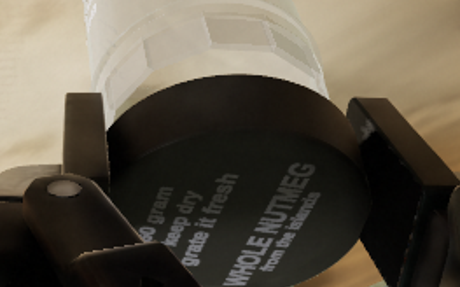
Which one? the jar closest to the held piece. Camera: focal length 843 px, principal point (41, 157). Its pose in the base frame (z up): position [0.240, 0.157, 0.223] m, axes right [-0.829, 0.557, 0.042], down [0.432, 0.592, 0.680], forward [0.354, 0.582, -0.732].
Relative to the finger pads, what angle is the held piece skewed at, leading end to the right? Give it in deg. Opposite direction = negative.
1
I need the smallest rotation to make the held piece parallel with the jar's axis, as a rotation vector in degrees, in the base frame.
[1, -7, 0]
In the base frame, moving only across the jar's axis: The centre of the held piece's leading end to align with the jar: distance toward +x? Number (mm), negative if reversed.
-2.0
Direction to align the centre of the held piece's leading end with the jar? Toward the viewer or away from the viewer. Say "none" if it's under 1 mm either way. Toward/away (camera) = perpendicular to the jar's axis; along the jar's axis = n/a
Toward
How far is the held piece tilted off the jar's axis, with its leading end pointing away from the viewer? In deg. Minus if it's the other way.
-3
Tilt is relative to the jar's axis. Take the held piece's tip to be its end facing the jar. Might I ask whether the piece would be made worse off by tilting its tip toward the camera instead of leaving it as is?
Yes
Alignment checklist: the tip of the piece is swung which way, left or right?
right
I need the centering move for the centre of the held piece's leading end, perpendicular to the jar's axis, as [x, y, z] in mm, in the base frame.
[-2.0, -5.8, 0.0]
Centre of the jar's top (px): (216, 137)
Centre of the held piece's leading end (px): (222, 170)
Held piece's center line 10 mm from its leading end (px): (228, 210)
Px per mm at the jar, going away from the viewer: 3.8
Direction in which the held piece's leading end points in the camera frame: [0.04, -0.74, 0.67]
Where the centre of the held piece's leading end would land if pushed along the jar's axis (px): (219, 160)
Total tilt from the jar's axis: 7°
